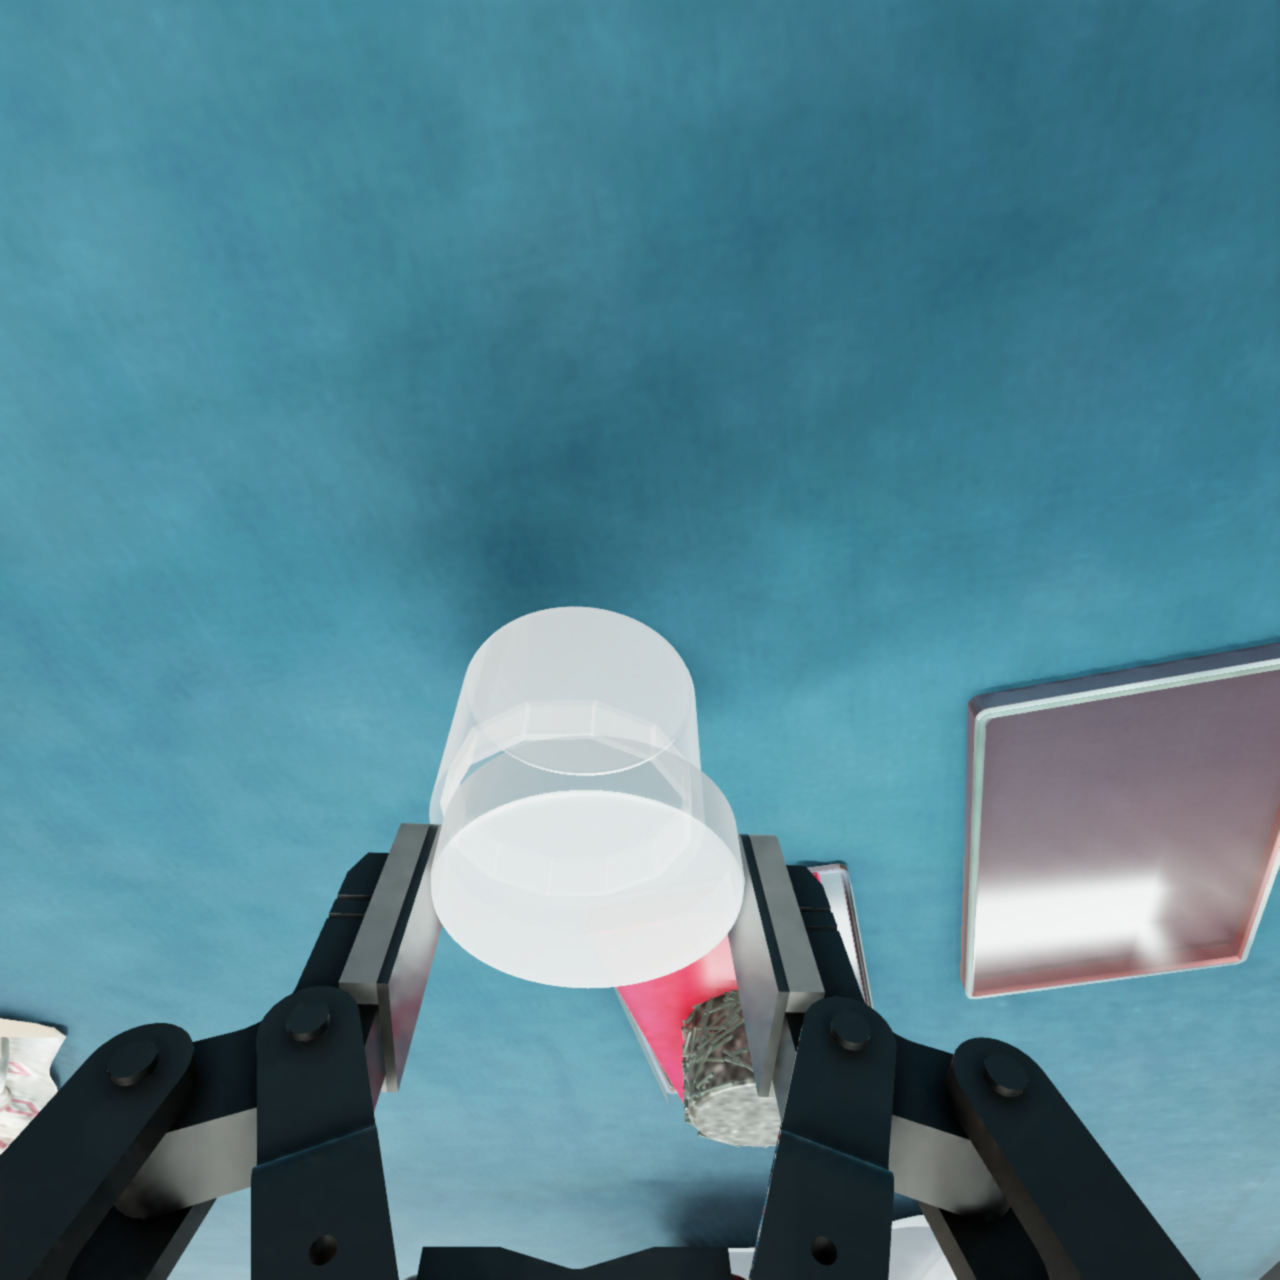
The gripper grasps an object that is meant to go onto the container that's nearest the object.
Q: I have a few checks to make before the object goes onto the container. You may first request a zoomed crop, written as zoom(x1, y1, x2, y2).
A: zoom(300, 520, 900, 1120)
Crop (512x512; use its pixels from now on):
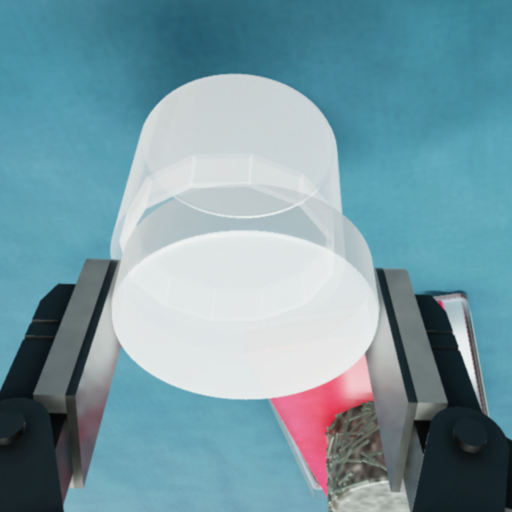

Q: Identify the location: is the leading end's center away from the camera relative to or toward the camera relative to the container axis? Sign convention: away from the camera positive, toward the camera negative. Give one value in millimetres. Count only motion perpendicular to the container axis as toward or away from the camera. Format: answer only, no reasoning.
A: 0.1

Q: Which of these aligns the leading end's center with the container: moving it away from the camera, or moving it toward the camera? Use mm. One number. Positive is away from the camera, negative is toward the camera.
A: -0.1

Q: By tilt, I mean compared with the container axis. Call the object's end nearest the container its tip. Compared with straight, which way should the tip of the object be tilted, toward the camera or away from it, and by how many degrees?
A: Toward the camera, 2.8°

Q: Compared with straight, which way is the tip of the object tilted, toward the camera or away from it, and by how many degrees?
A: Away from the camera, 2.8°

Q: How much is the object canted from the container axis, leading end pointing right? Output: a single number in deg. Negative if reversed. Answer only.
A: -1.0

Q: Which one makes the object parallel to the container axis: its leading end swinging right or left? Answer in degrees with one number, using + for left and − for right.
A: -1.0

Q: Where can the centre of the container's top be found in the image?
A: (229, 258)

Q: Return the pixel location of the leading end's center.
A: (247, 277)

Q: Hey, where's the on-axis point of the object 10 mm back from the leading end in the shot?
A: (246, 316)

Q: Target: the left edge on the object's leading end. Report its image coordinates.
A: (121, 271)

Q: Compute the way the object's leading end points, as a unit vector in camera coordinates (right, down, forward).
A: [-0.02, -0.57, 0.82]

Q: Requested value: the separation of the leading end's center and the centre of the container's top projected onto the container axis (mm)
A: 4.8 mm

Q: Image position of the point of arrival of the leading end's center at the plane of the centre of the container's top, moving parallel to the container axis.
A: (249, 260)
